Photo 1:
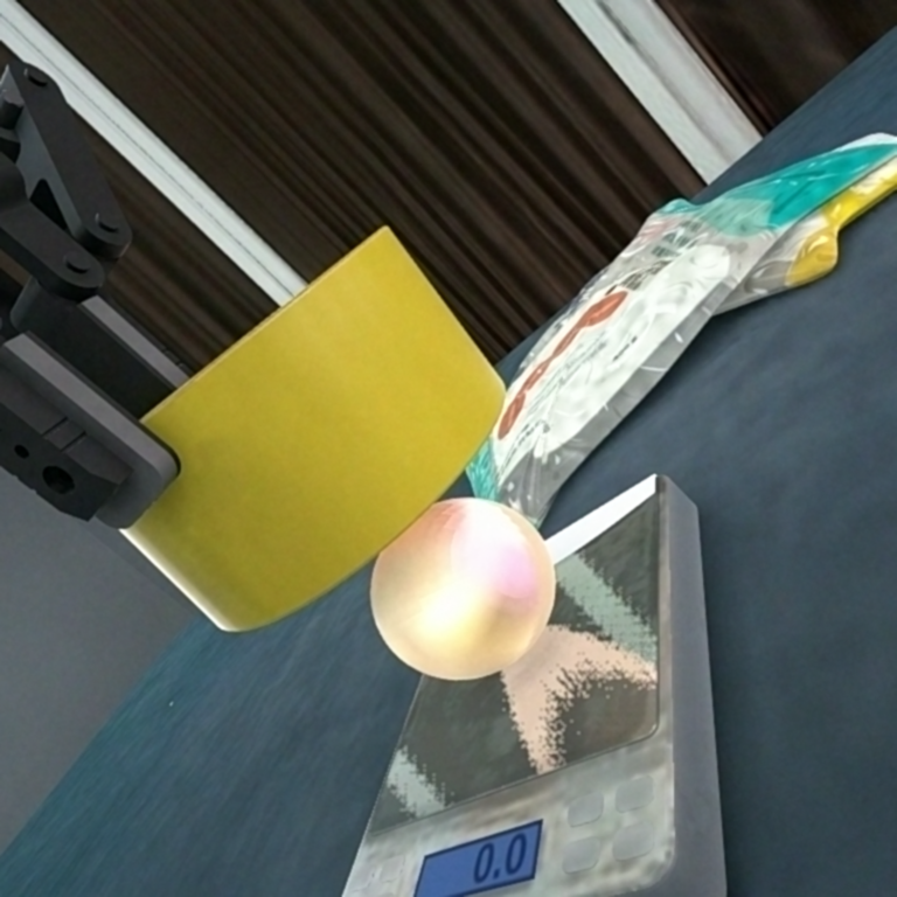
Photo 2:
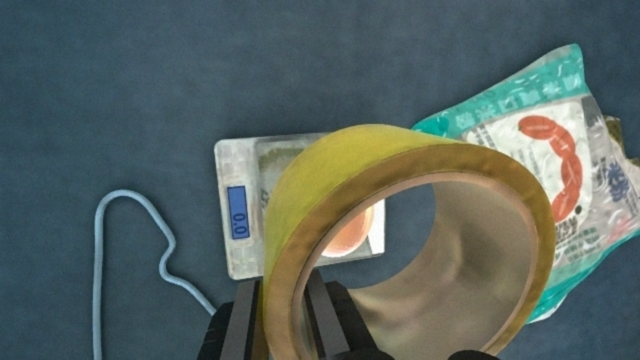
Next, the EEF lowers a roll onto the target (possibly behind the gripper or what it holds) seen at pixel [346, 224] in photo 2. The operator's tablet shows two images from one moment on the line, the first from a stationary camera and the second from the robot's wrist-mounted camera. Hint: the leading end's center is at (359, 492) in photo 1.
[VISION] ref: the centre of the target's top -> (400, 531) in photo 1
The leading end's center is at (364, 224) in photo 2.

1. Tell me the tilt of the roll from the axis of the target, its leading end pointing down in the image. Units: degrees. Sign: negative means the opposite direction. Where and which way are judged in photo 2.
-9
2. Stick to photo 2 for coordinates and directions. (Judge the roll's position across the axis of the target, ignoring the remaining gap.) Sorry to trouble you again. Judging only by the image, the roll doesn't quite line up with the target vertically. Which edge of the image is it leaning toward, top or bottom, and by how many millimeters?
Top, 4.9 mm
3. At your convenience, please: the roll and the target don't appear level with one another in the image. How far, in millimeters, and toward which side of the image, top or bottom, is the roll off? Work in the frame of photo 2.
Toward the top, 4.9 mm
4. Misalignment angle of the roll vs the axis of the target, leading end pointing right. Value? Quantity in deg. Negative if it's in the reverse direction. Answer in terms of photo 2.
0
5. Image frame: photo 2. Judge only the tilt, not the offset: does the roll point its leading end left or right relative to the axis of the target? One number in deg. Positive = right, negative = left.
0
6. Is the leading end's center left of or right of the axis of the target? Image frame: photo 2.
right
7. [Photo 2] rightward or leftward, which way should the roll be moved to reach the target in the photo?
leftward
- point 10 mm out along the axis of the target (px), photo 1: (374, 507)
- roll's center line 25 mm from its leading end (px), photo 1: (301, 425)
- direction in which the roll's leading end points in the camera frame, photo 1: [0.60, 0.75, 0.29]
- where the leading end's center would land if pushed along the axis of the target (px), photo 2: (355, 215)
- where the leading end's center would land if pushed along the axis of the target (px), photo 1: (397, 526)
